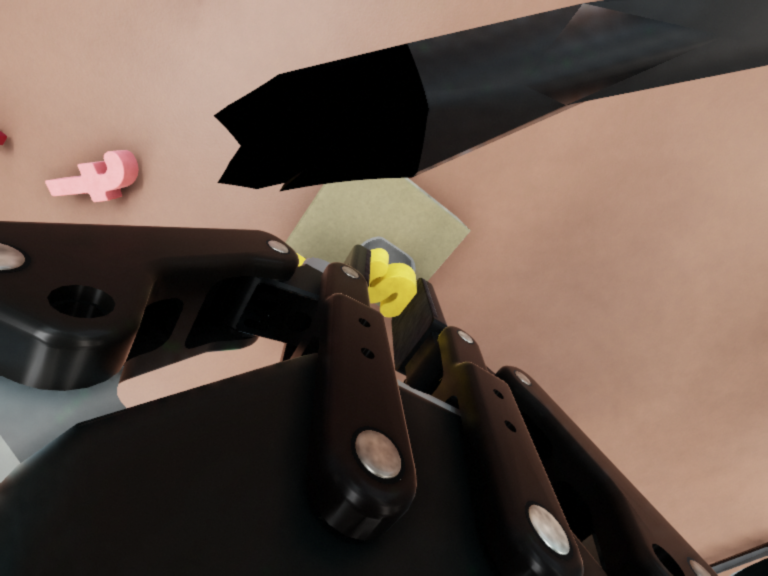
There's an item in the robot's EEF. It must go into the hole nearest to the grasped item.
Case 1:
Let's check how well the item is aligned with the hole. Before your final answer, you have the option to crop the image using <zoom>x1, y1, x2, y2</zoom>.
<zoom>320, 210, 440, 330</zoom>
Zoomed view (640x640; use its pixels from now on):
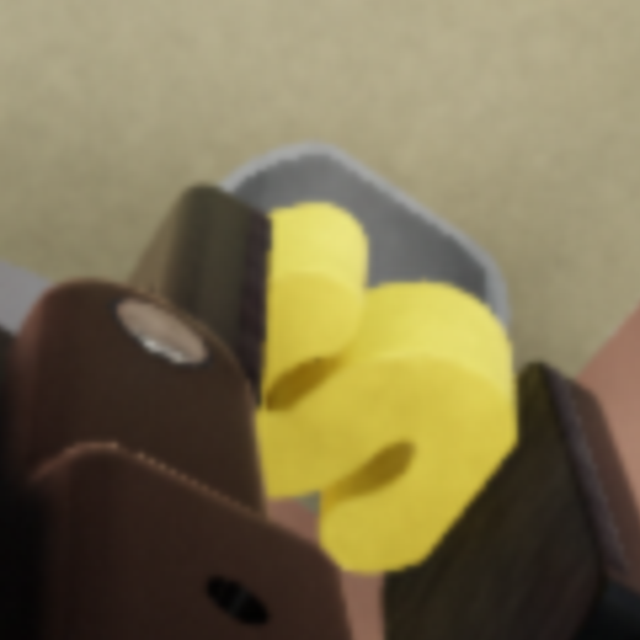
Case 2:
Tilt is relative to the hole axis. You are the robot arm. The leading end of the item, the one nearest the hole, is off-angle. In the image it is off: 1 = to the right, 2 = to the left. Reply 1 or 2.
1
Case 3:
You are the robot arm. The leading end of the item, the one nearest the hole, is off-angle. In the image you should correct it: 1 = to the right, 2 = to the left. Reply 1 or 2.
2
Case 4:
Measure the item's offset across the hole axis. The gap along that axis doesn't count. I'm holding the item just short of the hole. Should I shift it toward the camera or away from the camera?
I should shift it away from the camera.
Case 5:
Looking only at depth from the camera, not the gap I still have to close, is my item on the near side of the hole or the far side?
It's on the near side.
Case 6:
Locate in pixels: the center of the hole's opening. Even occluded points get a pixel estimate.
[338, 308]
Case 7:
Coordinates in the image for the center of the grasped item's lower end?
[344, 354]
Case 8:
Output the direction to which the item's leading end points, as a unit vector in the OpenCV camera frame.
[0.04, -0.52, 0.85]
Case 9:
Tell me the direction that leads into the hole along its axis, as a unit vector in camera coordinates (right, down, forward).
[-0.04, -0.41, 0.91]
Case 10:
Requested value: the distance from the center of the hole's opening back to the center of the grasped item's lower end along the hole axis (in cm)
1.62
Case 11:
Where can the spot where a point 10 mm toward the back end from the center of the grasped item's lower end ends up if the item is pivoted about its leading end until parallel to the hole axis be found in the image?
[350, 408]
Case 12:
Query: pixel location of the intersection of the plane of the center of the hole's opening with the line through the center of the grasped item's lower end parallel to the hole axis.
[336, 278]
